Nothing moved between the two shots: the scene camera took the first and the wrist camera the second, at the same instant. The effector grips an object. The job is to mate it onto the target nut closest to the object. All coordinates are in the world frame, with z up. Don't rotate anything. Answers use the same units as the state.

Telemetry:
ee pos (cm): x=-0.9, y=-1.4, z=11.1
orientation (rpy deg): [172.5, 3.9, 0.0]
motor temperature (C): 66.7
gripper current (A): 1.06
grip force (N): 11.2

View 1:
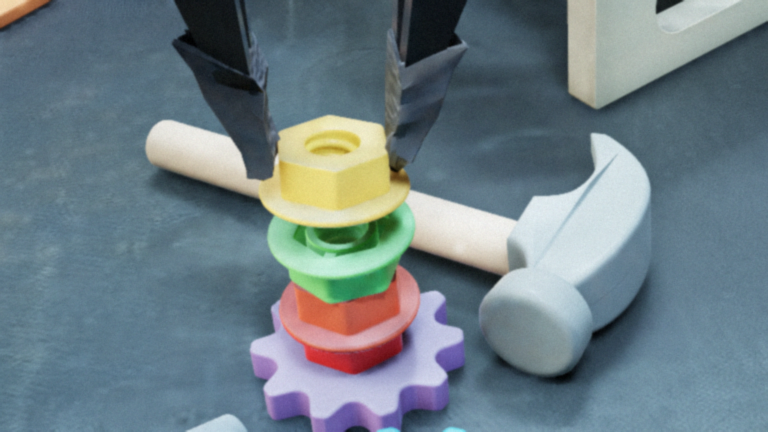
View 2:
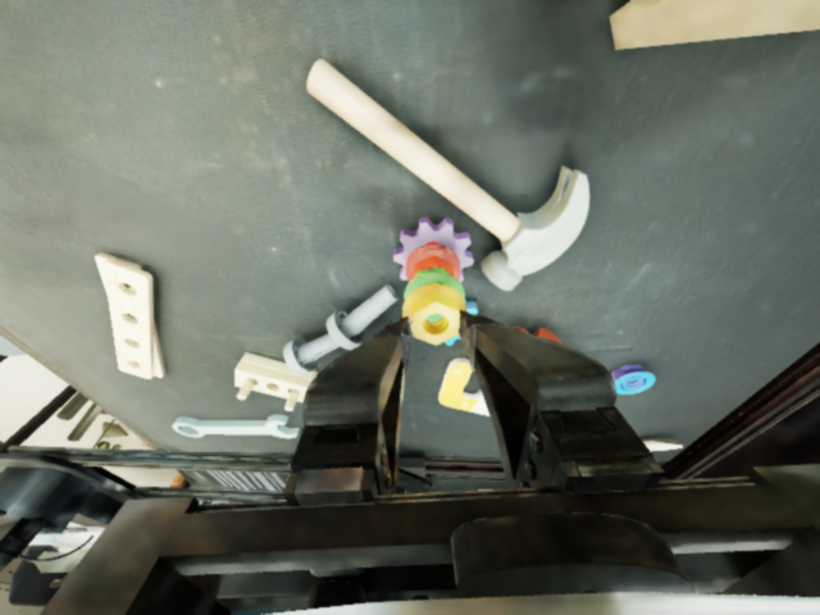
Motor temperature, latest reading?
66.7 C
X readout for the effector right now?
-0.9 cm
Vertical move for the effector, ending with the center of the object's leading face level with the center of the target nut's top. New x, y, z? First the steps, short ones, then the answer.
Now at x=-0.9, y=-1.4, z=11.1
Move by x=0.0, y=0.0, z=-1.1
x: -0.9 + 0.0 = -0.9
y: -1.4 + 0.0 = -1.4
z: 11.1 - 1.1 = 10.0
Answer: x=-0.9, y=-1.4, z=10.0
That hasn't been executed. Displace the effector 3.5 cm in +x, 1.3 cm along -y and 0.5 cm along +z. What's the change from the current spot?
x=3.5, y=-1.3, z=0.5
